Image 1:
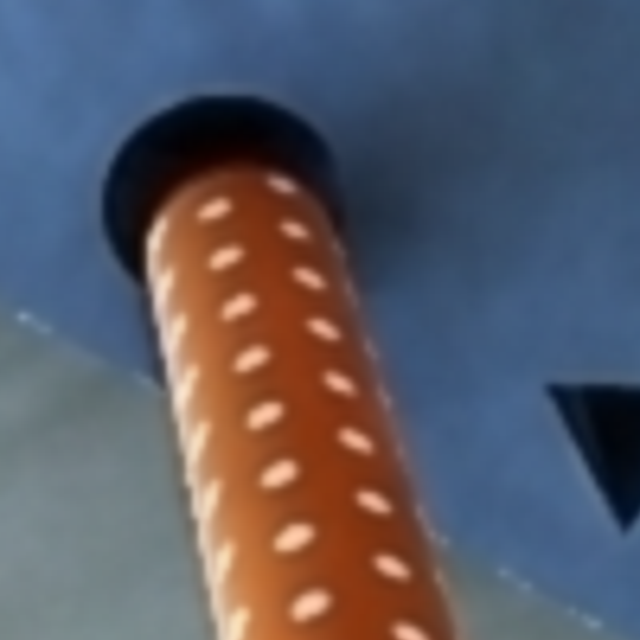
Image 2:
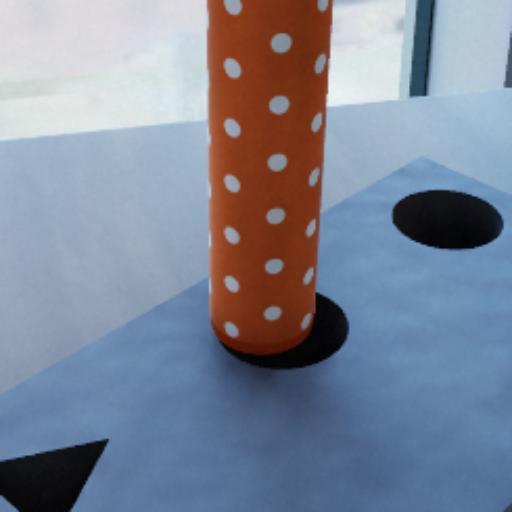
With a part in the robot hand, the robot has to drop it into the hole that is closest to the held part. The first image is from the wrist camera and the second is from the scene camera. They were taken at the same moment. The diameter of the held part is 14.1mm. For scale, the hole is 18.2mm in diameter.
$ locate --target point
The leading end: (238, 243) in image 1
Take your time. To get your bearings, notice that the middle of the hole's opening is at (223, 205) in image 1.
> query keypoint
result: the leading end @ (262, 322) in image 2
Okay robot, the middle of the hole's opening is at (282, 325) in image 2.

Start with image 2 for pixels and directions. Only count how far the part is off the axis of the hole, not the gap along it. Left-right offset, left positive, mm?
2.8 mm
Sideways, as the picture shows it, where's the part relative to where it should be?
Too far left
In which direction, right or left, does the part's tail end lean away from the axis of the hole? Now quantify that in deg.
Right, 1.0 deg
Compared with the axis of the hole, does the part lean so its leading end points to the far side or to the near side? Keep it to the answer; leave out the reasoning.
Far side
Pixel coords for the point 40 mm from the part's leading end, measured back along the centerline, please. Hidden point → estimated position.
(268, 60)
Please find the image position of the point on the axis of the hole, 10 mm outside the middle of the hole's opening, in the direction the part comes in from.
(283, 266)
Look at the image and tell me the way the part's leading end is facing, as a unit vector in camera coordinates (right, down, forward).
[-0.07, 0.83, 0.55]
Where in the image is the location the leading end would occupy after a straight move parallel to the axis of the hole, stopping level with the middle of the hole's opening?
(262, 328)
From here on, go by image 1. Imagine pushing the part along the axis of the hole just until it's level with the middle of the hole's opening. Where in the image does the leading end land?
(237, 237)
